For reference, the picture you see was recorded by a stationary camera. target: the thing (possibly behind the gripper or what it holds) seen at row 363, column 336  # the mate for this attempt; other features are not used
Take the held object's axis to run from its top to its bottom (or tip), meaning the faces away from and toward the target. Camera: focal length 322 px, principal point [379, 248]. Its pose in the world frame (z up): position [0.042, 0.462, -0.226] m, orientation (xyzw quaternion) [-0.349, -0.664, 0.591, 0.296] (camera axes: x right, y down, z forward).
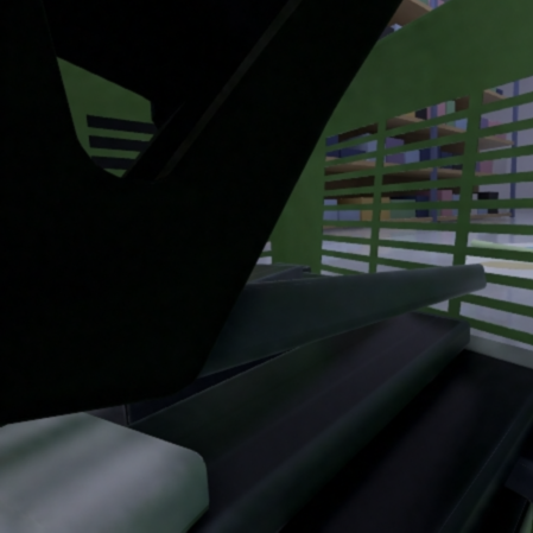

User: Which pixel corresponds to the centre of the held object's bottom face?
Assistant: [357, 315]

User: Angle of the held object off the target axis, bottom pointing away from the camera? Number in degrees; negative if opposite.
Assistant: -14

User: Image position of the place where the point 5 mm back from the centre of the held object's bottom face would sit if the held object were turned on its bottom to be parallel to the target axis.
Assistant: [356, 293]

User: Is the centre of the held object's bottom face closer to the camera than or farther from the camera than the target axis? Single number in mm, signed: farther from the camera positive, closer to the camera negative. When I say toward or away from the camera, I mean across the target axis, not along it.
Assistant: -2.2

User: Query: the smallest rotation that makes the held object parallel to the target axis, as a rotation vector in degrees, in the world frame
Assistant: [-13, 7, 0]

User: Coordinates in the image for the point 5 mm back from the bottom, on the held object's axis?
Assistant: [354, 292]

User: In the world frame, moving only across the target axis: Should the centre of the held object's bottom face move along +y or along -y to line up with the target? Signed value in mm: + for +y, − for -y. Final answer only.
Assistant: -5.3

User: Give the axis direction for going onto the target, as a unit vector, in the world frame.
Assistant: [0.00, 0.00, -1.00]

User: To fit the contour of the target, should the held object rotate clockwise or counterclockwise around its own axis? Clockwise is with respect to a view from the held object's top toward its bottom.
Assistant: Clockwise

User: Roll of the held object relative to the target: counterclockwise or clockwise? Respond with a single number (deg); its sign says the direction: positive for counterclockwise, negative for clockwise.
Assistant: 2

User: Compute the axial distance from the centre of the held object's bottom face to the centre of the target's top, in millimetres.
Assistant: 12.0

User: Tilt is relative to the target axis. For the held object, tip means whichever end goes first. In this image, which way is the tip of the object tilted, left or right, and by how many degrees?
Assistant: Right, 5 degrees

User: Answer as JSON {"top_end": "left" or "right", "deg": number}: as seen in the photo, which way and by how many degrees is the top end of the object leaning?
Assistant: {"top_end": "left", "deg": 5}

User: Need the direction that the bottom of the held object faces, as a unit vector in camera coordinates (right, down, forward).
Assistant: [0.14, 0.98, -0.11]
